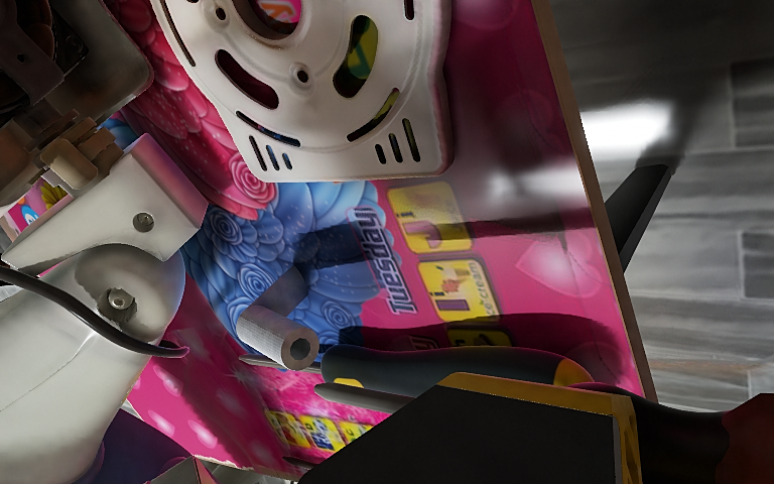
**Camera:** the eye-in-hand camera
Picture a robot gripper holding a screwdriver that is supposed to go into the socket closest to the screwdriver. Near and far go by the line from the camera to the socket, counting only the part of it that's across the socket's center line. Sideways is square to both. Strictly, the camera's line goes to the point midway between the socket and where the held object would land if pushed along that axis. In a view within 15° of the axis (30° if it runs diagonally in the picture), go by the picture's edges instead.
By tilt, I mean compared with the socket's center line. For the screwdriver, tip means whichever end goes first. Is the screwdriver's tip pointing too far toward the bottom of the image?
Yes

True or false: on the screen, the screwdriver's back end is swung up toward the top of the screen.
True

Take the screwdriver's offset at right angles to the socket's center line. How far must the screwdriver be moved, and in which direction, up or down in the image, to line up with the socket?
9.1 mm up

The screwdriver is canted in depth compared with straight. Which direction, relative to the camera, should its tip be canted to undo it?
Away from the camera
